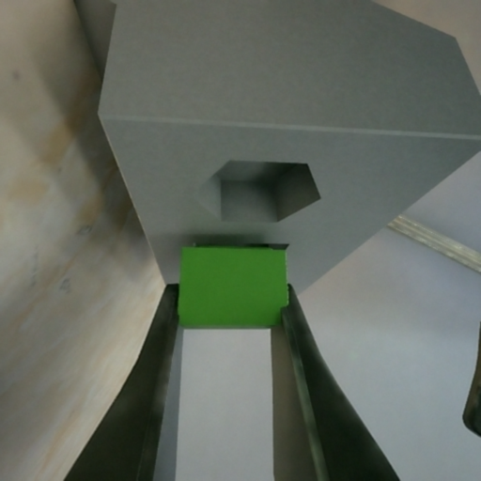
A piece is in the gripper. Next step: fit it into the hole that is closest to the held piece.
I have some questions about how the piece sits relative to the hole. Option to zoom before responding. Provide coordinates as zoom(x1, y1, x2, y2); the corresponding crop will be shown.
zoom(60, 160, 340, 440)
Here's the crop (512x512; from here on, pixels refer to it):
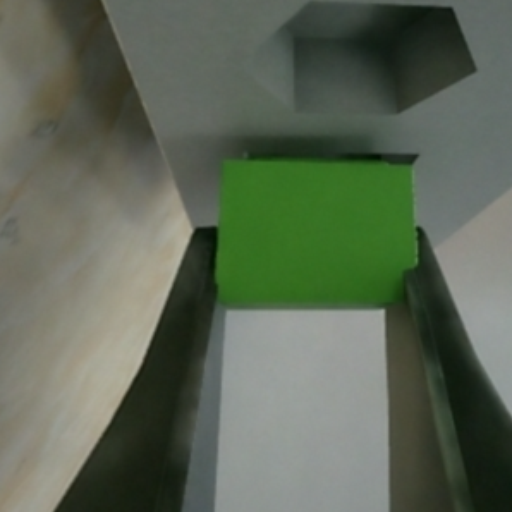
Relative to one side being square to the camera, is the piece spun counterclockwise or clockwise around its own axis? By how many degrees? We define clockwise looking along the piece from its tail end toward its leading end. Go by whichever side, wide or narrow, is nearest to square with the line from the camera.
5 degrees clockwise
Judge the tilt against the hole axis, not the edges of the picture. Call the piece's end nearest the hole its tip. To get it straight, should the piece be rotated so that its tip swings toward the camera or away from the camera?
Away from the camera
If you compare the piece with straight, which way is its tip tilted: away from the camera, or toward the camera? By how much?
Toward the camera, 5 degrees
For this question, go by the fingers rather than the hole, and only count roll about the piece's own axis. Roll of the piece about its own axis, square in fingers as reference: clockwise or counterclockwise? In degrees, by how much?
1 degree clockwise
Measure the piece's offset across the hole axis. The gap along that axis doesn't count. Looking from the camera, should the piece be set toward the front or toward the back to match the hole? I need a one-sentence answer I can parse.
It should be set toward the back.
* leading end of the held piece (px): (310, 177)
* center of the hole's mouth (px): (323, 182)
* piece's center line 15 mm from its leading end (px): (310, 257)
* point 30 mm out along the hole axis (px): (329, 328)
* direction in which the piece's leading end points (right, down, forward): [0.00, -0.95, 0.30]
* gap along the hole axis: 3 mm
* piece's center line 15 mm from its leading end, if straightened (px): (312, 255)
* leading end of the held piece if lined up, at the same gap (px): (324, 197)
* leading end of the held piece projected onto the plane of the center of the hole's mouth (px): (310, 160)
